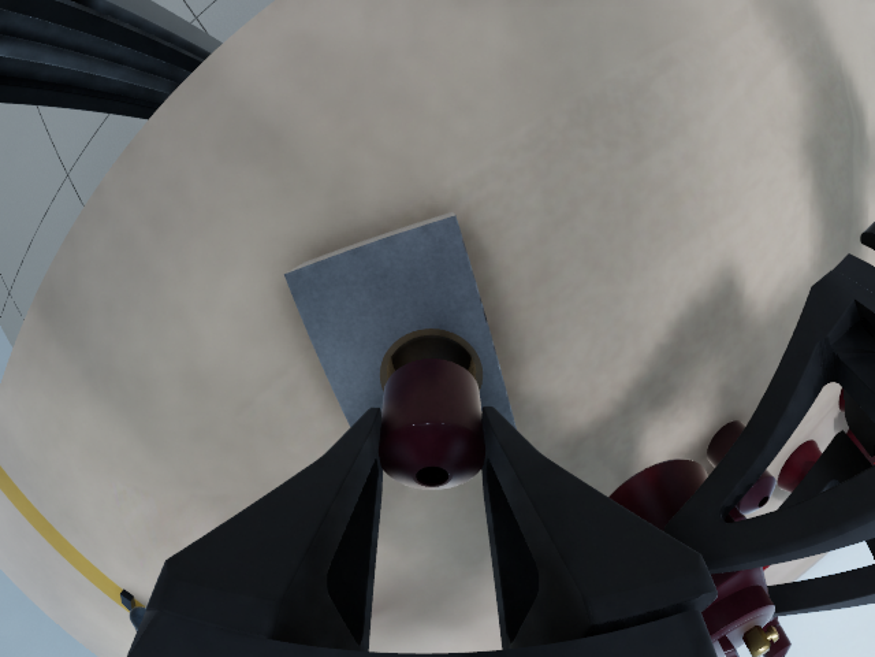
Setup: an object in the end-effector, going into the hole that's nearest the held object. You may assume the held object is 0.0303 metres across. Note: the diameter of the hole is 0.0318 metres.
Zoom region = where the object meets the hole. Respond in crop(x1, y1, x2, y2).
crop(310, 240, 580, 510)
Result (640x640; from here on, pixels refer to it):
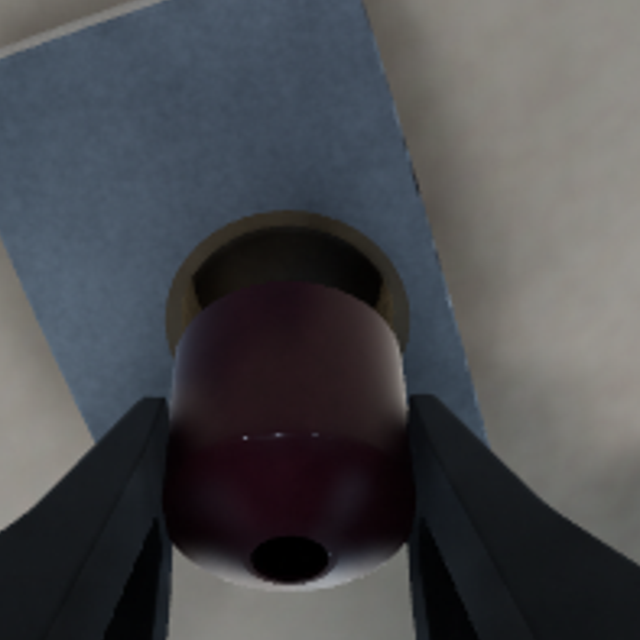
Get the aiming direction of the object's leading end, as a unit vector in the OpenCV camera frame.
[-0.02, -0.53, 0.85]
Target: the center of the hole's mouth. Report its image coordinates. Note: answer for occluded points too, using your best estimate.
x=287, y=326
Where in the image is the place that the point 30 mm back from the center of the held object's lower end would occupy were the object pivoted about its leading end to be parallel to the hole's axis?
x=287, y=503
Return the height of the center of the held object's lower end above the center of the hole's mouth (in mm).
14.6 mm
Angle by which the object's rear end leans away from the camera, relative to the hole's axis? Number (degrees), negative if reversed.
13.1
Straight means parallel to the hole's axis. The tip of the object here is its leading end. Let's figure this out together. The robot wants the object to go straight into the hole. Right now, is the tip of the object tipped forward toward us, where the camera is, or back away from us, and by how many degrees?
Forward toward us, 13.1 degrees.
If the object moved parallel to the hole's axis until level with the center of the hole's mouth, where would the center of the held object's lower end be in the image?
x=288, y=322
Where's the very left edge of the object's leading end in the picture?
x=174, y=369
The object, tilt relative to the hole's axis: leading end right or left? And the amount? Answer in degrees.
Left, 0.4°
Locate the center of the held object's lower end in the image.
x=287, y=369
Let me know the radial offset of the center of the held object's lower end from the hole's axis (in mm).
0.6 mm
